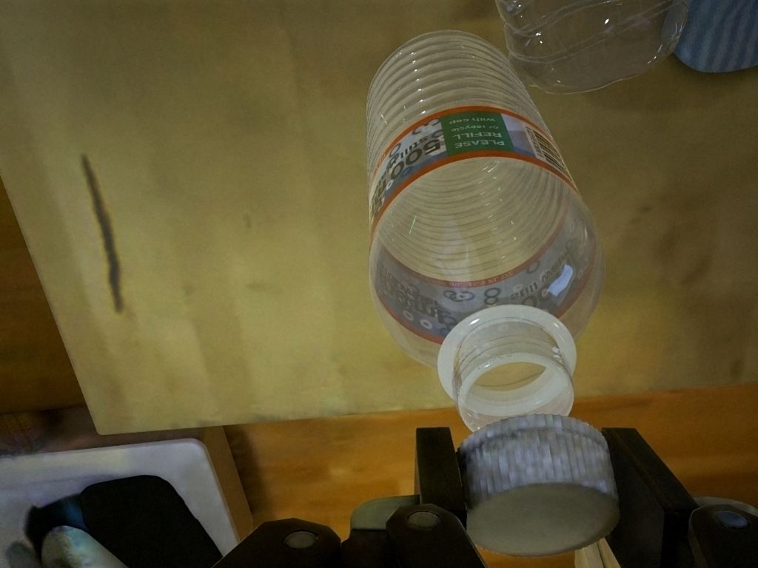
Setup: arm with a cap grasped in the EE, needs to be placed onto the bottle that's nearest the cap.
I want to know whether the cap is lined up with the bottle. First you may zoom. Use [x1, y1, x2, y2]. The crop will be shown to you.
[420, 278, 710, 568]
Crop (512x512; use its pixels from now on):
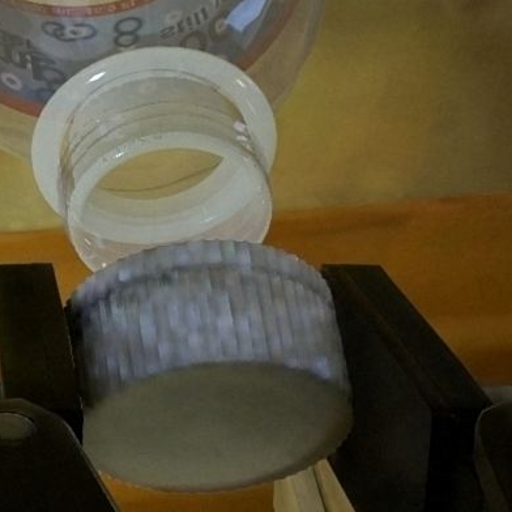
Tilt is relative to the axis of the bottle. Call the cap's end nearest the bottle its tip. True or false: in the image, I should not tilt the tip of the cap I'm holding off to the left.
False
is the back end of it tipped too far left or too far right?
left
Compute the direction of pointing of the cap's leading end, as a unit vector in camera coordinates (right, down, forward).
[-0.01, -0.72, 0.70]
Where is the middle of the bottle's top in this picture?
(170, 219)
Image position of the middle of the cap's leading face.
(194, 314)
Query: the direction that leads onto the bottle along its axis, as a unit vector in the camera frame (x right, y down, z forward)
[-0.01, -0.53, 0.85]
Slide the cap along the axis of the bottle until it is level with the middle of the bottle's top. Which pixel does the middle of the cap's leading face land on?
(171, 217)
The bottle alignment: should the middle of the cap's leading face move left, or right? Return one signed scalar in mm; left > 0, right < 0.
0.2
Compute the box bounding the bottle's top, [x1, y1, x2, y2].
[68, 139, 273, 294]
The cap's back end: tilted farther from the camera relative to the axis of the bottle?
Yes
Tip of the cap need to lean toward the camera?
No
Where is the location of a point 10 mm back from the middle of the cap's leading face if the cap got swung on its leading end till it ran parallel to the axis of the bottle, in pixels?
(209, 380)
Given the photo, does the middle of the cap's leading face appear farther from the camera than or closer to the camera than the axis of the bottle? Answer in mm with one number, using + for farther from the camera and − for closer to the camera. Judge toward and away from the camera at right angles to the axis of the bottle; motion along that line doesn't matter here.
-0.3
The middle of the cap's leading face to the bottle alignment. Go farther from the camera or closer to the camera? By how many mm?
0.3 mm farther
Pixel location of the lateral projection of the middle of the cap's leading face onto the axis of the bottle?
(192, 316)
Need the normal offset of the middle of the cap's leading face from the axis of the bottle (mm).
0.4
